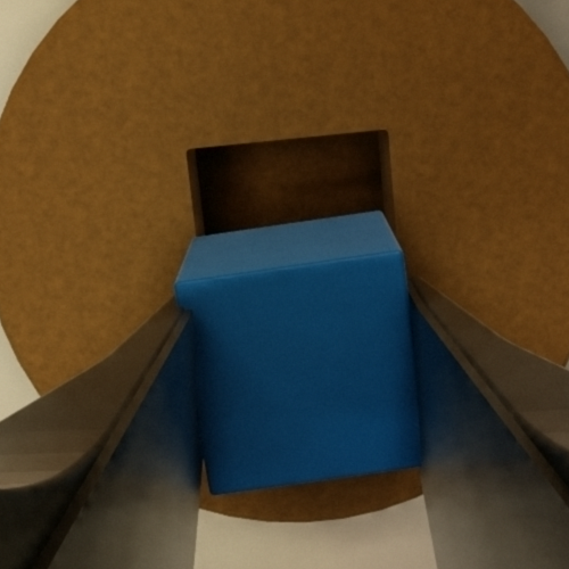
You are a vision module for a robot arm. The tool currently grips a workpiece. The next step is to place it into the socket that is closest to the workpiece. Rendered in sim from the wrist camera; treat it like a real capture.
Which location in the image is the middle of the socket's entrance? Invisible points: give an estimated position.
x=296, y=238
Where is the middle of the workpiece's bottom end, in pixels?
x=300, y=315
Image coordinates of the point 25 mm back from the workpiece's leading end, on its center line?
x=303, y=368
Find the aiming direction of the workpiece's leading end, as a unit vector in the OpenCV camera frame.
[-0.01, -0.21, 0.98]
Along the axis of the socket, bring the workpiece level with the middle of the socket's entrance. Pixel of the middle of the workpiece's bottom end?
x=300, y=314
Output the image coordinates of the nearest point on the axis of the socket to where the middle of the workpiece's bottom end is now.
x=296, y=239
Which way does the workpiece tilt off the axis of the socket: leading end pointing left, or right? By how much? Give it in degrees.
Right, 0.7 degrees
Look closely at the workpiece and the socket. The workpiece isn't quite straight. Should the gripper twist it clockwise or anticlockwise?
clockwise
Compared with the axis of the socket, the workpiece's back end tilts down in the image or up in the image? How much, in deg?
Up, 0.9 degrees
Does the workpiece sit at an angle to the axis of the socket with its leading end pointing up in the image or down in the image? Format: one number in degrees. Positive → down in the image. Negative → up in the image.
0.9
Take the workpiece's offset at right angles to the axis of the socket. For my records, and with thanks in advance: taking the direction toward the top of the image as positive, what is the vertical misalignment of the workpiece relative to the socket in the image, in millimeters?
-12.1 mm
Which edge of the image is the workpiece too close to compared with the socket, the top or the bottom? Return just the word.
bottom
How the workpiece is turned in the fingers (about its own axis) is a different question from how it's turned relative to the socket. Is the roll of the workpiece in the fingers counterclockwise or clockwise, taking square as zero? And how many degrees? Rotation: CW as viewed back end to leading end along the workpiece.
Counterclockwise, 5.7 degrees
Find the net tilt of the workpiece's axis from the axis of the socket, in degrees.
1.2 degrees
